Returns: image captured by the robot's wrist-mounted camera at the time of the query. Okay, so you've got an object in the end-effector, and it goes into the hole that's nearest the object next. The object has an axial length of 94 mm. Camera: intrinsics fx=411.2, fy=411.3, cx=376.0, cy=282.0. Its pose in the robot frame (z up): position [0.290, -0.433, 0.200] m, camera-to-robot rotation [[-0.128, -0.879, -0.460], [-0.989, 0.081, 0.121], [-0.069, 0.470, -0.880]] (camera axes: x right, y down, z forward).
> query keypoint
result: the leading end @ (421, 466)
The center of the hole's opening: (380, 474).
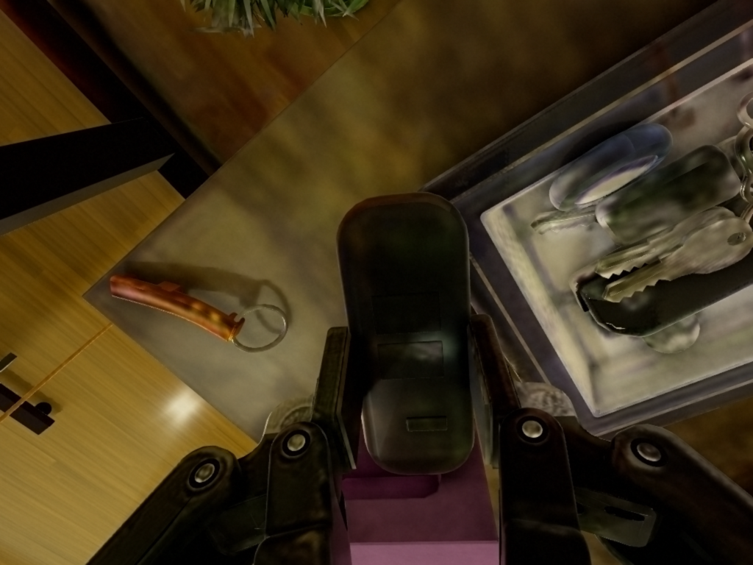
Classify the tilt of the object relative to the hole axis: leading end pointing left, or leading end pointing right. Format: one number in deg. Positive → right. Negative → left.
-1

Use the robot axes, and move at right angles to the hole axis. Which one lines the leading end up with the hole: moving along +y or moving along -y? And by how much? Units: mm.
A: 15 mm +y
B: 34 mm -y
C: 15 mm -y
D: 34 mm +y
A

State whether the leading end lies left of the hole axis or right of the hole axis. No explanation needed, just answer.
right

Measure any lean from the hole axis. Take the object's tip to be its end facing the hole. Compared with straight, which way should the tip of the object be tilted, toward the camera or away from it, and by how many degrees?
Away from the camera, 6°

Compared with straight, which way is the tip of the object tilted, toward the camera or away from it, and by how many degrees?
Toward the camera, 6°

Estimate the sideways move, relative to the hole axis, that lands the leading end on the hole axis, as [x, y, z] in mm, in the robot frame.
[0.0, 14.5, 0.9]

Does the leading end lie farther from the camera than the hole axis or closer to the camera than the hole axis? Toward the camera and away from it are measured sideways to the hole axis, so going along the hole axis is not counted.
closer

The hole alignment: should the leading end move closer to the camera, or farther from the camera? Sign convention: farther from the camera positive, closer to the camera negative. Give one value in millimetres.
1

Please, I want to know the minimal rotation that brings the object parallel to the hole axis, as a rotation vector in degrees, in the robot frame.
[0, -6, 0]

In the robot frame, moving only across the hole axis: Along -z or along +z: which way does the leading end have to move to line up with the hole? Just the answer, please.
+z

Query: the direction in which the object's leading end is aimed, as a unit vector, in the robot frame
[-0.99, 0.01, 0.11]

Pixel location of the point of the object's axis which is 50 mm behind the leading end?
(409, 339)

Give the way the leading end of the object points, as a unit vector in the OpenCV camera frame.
[0.11, 0.93, 0.36]

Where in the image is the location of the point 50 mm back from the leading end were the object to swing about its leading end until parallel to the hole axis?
(408, 350)

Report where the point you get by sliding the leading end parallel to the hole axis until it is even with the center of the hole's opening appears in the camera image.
(422, 471)
